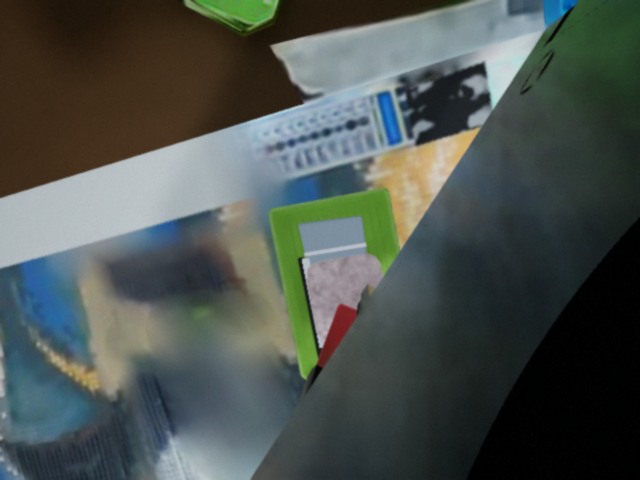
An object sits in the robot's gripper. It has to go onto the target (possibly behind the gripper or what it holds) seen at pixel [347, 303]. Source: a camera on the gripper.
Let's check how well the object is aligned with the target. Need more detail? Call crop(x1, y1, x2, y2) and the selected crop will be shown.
crop(260, 210, 450, 400)
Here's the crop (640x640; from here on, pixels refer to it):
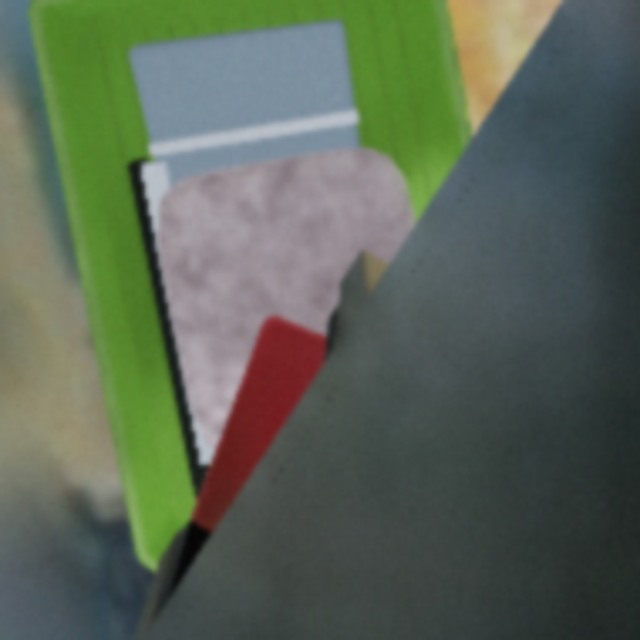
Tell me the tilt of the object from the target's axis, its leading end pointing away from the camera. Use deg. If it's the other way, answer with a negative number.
1
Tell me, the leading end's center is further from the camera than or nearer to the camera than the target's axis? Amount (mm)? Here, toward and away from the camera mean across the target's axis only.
Further, 1.9 mm
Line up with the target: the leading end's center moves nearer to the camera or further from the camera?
Nearer
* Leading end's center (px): [344, 463]
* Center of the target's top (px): [296, 314]
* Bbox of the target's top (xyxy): [154, 162, 437, 458]
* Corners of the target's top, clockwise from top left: [154, 199], [391, 162], [437, 429], [205, 458]
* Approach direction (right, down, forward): [0.14, -0.18, 0.97]
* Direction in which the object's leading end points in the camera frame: [0.14, -0.15, 0.98]
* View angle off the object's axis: 22°
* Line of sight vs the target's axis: 19°
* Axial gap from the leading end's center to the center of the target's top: 34.8 mm
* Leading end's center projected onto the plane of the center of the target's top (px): [358, 342]
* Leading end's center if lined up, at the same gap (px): [267, 428]
